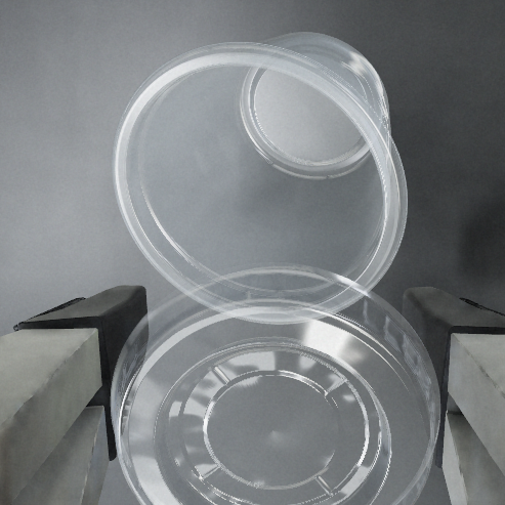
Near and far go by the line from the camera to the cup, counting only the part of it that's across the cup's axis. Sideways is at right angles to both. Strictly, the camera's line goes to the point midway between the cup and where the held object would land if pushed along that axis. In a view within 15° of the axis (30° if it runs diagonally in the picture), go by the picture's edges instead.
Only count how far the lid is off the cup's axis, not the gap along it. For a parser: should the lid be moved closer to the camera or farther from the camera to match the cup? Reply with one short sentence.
It should be moved closer to the camera.
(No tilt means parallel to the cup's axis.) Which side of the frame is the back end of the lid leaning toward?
Right
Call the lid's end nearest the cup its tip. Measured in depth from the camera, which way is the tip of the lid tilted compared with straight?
Away from the camera
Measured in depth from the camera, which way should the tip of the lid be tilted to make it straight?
Toward the camera
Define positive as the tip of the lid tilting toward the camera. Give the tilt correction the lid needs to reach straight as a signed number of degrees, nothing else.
10
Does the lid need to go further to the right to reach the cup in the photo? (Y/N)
N
